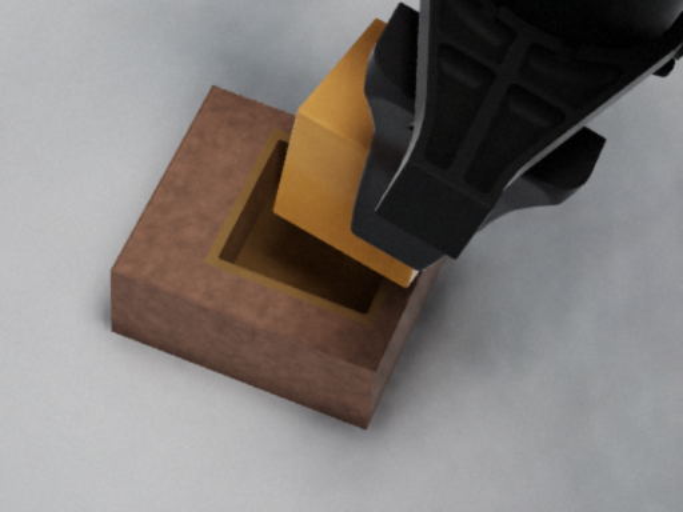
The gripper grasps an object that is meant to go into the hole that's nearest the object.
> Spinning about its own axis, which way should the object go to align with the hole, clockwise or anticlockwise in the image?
It should go anticlockwise.

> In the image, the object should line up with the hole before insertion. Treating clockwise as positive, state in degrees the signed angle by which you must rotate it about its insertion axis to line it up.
-9°

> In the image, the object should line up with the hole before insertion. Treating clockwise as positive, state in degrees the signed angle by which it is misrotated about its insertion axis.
+9°

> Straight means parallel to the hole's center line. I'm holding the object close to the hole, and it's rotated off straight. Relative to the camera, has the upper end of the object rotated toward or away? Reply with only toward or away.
away

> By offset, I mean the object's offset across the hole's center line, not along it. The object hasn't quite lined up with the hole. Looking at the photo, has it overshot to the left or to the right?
It has overshot to the right.

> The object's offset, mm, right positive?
13.2 mm

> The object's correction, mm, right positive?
-13.2 mm

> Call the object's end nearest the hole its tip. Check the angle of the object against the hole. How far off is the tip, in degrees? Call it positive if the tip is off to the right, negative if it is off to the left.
-6°

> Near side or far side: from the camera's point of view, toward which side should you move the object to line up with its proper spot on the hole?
Near side

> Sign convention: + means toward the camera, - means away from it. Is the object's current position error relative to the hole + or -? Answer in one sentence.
The error is -.

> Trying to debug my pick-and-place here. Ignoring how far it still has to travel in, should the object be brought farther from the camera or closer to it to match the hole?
Closer
